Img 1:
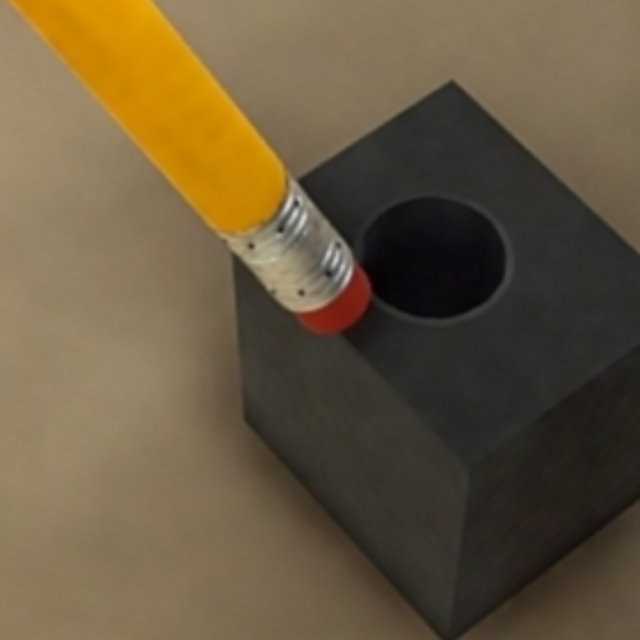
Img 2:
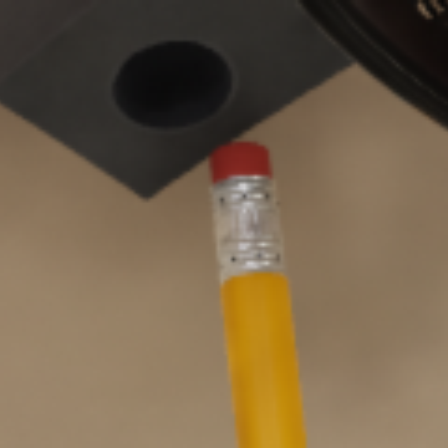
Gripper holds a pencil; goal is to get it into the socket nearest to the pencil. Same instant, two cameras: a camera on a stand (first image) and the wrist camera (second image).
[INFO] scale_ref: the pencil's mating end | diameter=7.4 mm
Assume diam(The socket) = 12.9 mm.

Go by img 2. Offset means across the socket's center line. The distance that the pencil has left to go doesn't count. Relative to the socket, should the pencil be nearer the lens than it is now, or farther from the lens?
Nearer

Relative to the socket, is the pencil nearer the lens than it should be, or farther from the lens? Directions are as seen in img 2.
Farther

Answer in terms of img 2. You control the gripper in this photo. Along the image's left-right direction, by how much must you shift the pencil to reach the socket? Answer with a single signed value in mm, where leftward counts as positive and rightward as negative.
+6 mm

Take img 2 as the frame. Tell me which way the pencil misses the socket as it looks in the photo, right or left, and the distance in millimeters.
Right, 6 millimeters

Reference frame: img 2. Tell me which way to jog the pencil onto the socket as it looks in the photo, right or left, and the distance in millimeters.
Left, 6 millimeters

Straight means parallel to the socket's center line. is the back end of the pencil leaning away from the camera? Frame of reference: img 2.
yes
